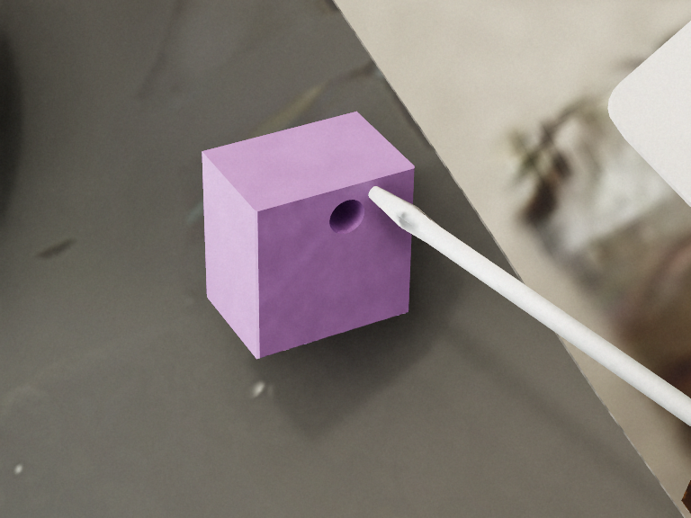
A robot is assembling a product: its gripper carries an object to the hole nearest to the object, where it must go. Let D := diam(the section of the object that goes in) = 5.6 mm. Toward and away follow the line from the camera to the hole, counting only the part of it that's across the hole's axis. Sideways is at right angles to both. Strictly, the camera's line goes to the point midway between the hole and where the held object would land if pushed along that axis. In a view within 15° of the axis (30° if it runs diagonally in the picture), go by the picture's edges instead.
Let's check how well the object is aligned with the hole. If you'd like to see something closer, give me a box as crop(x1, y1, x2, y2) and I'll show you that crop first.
crop(280, 70, 470, 260)
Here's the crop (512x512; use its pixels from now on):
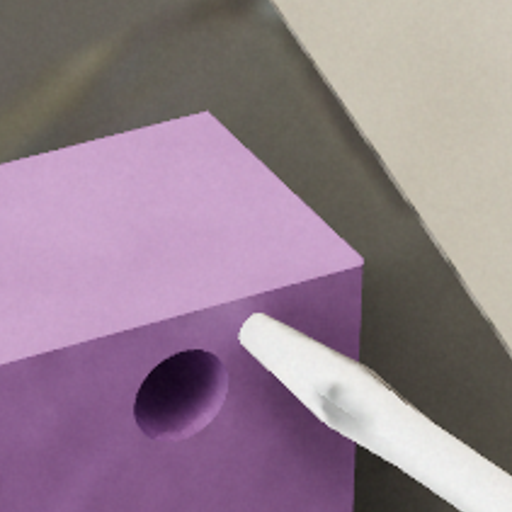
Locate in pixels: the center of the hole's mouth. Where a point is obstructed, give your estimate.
(181,396)
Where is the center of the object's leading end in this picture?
(252,328)
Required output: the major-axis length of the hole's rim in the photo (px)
107
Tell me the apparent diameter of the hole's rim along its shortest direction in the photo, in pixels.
78
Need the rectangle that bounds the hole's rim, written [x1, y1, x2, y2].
[134, 349, 228, 442]
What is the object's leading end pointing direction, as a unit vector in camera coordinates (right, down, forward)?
[-0.67, -0.49, 0.57]
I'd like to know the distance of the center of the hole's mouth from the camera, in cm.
41.5 cm
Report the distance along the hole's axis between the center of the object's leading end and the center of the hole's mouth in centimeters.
0.1 cm
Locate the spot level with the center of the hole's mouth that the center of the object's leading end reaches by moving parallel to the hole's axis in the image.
(245,322)
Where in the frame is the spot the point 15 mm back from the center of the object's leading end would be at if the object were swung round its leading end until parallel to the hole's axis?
(344,420)
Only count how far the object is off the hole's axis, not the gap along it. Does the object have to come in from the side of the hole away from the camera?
No
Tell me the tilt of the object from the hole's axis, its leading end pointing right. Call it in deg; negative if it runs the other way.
-9
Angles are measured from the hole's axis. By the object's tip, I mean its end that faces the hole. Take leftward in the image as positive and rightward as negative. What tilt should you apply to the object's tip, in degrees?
-9°
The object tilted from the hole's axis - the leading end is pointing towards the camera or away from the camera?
towards
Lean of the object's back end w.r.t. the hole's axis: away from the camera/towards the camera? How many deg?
12° away
